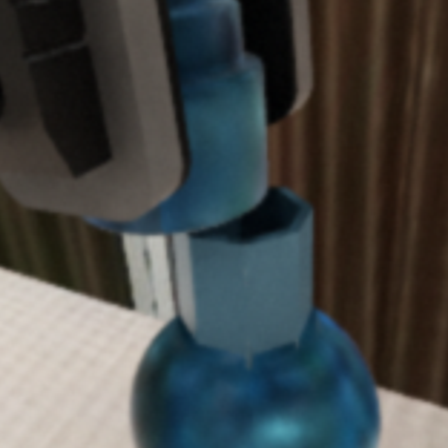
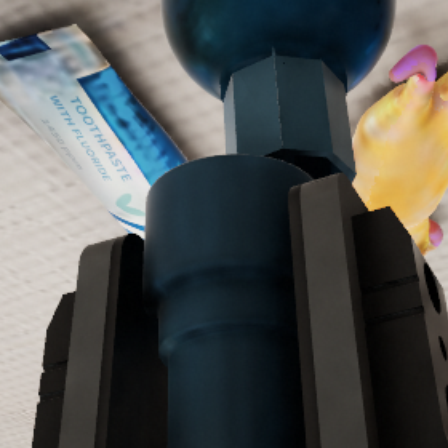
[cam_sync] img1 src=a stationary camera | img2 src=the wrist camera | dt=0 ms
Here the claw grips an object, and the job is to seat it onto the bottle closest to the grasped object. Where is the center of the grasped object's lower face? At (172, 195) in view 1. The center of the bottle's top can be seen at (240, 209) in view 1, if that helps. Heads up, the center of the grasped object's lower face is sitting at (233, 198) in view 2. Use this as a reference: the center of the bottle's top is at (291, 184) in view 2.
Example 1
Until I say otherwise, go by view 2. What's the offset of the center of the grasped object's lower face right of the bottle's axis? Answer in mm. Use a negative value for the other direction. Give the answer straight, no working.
-8.4

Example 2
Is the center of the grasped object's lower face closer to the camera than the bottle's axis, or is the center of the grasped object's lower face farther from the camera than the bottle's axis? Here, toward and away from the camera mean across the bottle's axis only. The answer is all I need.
Closer

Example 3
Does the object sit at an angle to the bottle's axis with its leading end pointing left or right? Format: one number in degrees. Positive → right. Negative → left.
-1.1
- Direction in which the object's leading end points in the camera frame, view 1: [0.09, 0.92, 0.39]
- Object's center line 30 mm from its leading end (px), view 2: (246, 403)
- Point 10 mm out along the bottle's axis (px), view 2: (296, 244)
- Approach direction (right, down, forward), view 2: [-0.04, -0.83, 0.55]
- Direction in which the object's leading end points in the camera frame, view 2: [-0.06, -0.83, 0.56]
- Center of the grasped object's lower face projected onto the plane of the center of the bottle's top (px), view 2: (232, 175)
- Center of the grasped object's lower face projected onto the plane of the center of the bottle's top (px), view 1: (174, 221)
